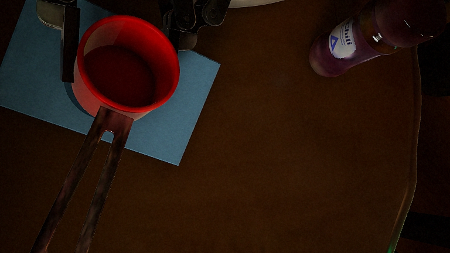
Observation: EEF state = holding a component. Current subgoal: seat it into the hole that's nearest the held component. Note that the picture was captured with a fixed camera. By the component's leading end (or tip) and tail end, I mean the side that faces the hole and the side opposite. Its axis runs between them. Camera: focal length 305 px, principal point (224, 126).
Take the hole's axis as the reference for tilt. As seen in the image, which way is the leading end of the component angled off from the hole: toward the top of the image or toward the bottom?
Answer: bottom

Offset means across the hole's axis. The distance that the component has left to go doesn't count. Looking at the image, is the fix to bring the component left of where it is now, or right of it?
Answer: The fix is to bring it left.

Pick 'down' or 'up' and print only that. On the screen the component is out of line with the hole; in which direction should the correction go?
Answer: up

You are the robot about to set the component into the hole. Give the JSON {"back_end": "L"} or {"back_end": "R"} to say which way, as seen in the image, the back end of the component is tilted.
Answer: {"back_end": "R"}

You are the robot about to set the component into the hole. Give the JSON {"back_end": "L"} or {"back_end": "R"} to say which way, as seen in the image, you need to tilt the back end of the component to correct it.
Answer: {"back_end": "L"}
